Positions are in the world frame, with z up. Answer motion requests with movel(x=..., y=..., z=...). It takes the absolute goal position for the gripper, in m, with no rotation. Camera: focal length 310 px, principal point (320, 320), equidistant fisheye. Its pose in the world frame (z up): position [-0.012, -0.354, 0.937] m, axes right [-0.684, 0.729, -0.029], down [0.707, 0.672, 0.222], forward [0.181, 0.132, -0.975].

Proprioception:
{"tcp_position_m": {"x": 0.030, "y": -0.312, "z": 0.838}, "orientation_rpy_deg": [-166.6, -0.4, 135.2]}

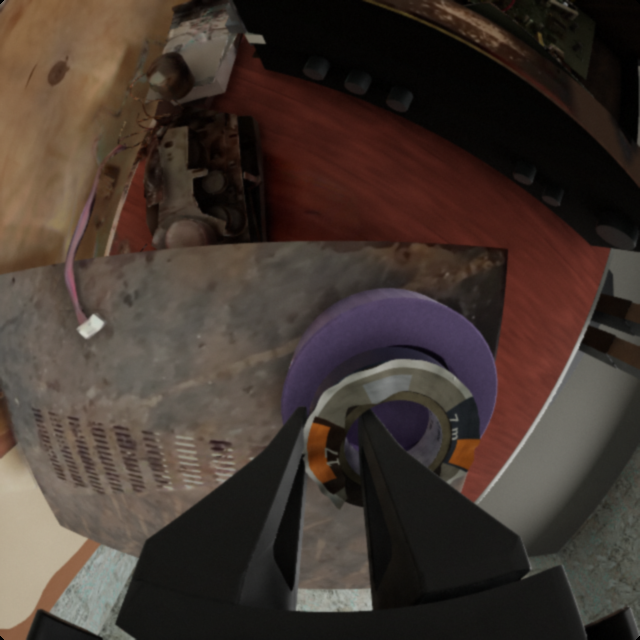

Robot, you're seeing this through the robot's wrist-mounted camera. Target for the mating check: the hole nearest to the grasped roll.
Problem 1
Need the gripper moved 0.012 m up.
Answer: movel(x=0.030, y=-0.312, z=0.850)
